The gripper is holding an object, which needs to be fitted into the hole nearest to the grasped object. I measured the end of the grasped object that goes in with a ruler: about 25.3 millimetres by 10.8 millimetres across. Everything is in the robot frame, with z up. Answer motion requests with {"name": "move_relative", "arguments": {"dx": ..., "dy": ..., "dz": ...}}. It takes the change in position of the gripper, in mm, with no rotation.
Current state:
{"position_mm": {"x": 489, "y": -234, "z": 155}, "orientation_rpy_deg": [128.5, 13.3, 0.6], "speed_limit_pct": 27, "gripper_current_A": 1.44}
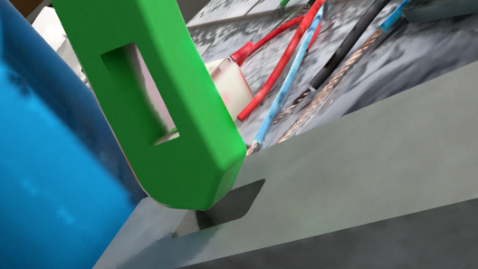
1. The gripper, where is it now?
{"x": 489, "y": -234, "z": 155}
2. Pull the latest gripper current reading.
1.44 A
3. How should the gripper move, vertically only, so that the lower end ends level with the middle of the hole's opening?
{"name": "move_relative", "arguments": {"dx": 0, "dy": 0, "dz": -4}}
